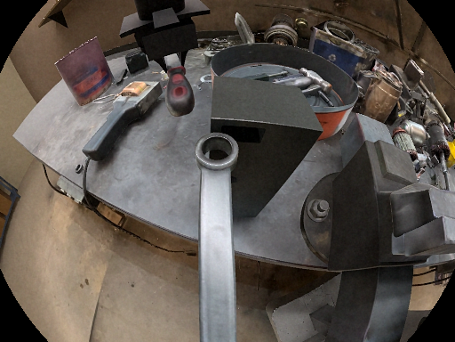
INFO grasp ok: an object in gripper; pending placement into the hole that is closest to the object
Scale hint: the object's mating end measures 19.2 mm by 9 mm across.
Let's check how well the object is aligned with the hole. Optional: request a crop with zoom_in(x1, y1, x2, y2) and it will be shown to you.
zoom_in(140, 40, 360, 260)
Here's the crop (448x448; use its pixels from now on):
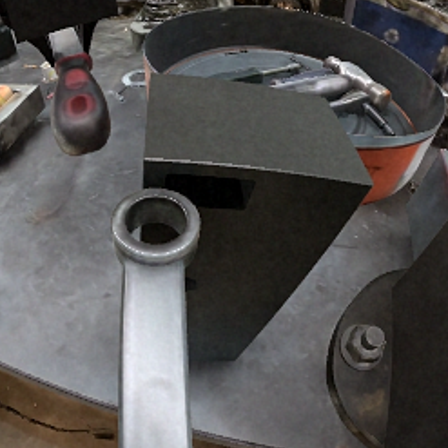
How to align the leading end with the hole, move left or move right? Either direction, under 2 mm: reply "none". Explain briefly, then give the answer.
Leading end at (156, 200), hole at (208, 192)
Gap along the axis ≈ 1.1 mm
Pushed straight in, it lands at (156, 196)
Its miss has a component of 52.3 px left
Scale that way ≈ 4.17 px/mm
Offset = 52.3 / 4.17 = 12.5 mm
Final answer: Right
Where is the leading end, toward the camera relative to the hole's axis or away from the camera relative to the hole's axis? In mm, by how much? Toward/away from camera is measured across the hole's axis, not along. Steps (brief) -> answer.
Leading end at (156, 200), hole at (208, 192)
Gap along the axis ≈ 1.1 mm
Pushed straight in, it lands at (156, 196)
Its miss has a component of 1.6 px away from the camera
Scale that way ≈ 2.87 px/mm
Offset = 1.6 / 2.87 = 0.6 mm
Final answer: 0.6 mm away
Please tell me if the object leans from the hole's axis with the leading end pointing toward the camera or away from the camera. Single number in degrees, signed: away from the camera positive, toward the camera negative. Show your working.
If it were straight, the object would be seen about 47° from end-on
It's seen about 46° from end-on
Its rear end leans 47 - 46 = 1° toward the camera, so its leading end points away from the camera
Final answer: 1
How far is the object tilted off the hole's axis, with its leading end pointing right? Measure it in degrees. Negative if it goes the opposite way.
0
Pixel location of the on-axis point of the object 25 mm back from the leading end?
(154, 292)
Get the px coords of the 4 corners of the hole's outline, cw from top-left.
(166, 173), (256, 180), (244, 210), (162, 205)
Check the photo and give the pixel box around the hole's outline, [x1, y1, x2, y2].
[162, 173, 256, 210]
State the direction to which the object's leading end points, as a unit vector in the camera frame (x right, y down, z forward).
[-0.02, -0.84, 0.54]
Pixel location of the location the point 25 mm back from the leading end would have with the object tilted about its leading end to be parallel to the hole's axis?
(155, 293)
